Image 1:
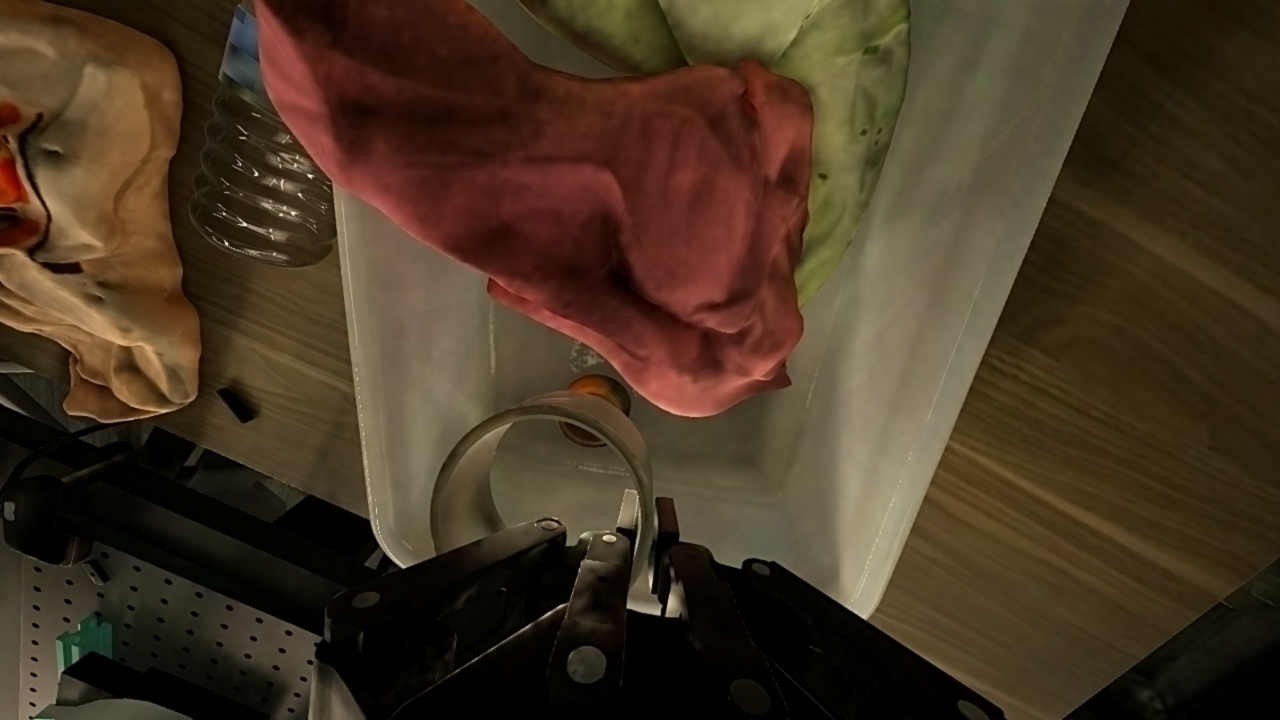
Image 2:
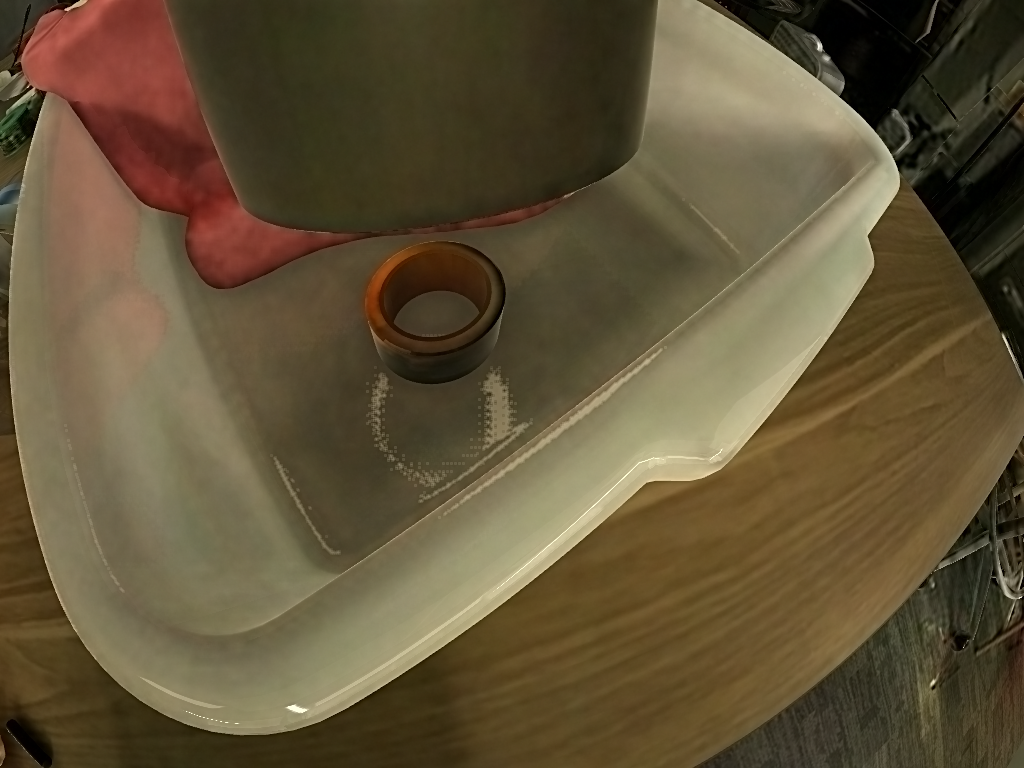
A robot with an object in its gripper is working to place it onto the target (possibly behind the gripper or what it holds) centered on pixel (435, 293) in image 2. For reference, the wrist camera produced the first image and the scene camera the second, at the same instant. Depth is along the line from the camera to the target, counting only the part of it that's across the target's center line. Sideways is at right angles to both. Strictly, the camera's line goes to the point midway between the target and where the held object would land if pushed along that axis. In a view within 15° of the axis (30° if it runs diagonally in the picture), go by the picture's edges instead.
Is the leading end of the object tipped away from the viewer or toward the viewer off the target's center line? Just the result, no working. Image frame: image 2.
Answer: Toward
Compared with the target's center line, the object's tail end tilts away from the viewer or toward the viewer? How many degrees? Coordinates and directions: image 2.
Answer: Away, 13°
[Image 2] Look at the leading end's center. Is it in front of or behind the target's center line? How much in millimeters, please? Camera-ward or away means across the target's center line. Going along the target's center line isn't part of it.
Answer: 0 mm
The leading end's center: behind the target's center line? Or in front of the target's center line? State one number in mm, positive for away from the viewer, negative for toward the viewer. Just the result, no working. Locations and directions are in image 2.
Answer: 0
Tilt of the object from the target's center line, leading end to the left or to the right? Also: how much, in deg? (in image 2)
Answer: Right, 7°
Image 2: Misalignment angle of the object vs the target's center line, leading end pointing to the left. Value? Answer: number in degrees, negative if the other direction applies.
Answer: -7
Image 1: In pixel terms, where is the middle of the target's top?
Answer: (591, 418)
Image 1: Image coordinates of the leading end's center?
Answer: (566, 479)
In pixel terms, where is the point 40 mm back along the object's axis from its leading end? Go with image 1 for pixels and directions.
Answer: (544, 514)
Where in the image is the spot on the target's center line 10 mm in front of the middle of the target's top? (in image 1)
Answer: (588, 425)
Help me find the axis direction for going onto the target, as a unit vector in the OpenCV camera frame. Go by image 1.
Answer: [0.06, -0.30, 0.95]
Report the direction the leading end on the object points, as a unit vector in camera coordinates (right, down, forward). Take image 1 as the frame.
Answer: [0.02, -0.04, 1.00]
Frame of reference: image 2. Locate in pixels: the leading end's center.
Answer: (431, 118)
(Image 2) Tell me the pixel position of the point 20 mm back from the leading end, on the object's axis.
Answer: (418, 29)
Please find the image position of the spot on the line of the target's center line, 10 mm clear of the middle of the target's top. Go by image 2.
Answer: (435, 274)
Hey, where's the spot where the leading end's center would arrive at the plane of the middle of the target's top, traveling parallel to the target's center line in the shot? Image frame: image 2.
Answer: (435, 294)
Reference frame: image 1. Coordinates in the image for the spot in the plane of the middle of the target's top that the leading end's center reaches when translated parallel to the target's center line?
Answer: (591, 418)
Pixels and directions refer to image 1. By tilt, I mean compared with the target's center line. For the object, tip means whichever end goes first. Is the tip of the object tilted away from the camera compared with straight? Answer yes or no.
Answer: yes
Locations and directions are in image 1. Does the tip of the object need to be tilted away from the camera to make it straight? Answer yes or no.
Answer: no
